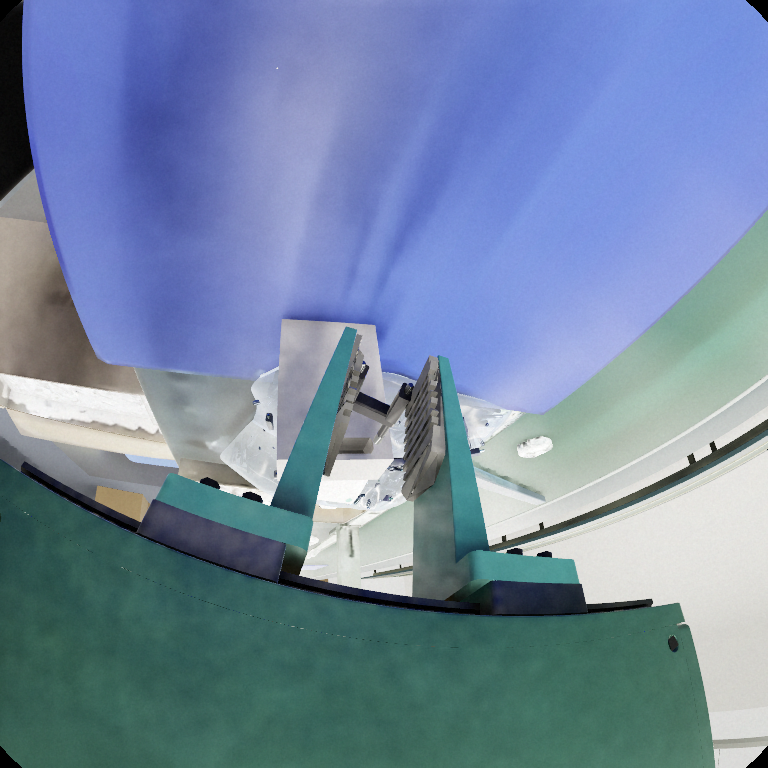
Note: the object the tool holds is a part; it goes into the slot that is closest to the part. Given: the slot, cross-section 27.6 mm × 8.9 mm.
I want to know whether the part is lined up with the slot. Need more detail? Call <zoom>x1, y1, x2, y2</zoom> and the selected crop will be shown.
<zoom>290, 350, 410, 470</zoom>
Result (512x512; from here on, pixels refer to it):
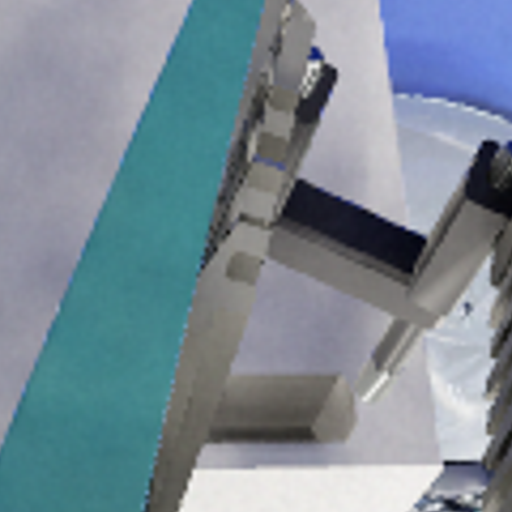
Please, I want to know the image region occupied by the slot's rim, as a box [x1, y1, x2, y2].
[126, 373, 357, 443]
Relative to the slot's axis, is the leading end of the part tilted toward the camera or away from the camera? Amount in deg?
Toward, 1°
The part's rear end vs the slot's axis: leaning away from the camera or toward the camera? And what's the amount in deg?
Away, 1°
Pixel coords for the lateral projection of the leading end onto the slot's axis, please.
(267, 350)
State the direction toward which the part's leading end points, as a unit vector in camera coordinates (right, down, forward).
[-0.27, 0.54, 0.80]
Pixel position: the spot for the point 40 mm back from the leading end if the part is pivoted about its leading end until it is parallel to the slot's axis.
(378, 168)
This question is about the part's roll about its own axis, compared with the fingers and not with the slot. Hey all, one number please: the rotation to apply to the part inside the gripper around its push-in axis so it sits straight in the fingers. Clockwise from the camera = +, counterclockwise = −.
-11°
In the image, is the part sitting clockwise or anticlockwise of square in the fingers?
clockwise
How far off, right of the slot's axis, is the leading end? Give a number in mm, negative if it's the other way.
2.5
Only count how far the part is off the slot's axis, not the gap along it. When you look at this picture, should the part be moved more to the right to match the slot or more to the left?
left
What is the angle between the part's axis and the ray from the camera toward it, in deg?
28°
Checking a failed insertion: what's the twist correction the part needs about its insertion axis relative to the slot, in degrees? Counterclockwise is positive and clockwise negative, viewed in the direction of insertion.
27°
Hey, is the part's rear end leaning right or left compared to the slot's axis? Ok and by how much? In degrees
0°
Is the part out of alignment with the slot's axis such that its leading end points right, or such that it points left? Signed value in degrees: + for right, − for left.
0
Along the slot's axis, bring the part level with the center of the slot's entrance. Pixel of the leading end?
(263, 414)
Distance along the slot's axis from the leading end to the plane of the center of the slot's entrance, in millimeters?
16.4 mm
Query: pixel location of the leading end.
(290, 357)
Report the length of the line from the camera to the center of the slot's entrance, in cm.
18.5 cm
